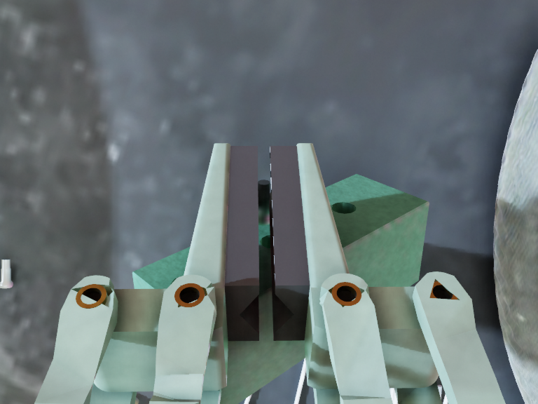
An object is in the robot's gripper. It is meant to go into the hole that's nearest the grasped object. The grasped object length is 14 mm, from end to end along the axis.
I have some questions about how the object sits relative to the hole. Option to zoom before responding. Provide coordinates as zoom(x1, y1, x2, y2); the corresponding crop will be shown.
zoom(210, 160, 310, 260)
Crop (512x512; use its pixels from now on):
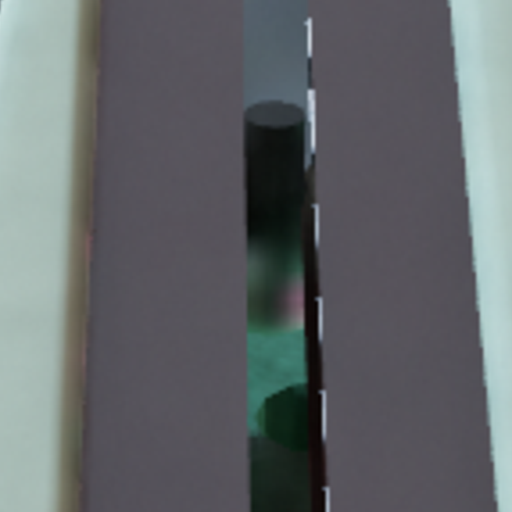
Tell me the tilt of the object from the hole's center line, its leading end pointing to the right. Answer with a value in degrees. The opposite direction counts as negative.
-2
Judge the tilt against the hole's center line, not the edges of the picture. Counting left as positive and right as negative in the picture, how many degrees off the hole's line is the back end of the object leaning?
-2°
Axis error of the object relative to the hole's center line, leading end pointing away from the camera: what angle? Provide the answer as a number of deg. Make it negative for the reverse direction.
0
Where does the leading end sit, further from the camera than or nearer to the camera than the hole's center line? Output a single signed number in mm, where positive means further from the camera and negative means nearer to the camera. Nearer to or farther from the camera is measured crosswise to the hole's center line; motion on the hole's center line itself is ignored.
5.2
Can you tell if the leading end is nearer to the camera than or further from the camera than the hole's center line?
further
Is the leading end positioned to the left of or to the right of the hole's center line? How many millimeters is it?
left, 3.3 mm
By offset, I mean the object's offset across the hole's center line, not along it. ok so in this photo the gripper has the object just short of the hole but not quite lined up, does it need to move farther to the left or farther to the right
farther to the right
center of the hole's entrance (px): (325, 416)
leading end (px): (269, 317)
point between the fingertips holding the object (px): (273, 100)
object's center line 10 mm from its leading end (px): (273, 168)
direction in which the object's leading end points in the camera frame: [-0.03, 0.89, 0.46]
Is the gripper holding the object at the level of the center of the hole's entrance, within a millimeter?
no
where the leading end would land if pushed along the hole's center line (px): (270, 373)
